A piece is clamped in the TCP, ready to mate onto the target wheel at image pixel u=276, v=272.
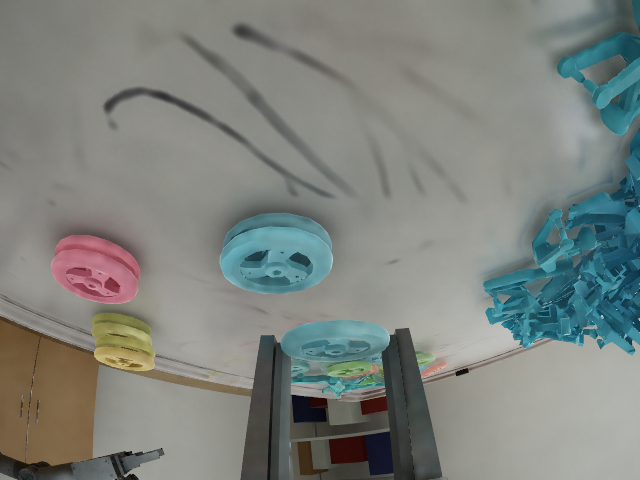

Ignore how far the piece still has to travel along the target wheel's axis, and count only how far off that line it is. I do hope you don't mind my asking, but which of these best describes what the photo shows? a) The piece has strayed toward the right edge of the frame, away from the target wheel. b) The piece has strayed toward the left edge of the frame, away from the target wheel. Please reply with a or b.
a
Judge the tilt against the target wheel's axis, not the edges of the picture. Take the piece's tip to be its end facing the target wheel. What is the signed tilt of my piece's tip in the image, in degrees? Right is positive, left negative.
3.9°
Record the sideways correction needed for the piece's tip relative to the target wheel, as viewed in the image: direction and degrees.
Left, 3.9°
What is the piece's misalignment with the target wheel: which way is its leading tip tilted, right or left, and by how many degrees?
Right, 3.9 degrees
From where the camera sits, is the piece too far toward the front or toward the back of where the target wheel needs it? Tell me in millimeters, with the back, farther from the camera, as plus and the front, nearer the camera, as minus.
+14 mm
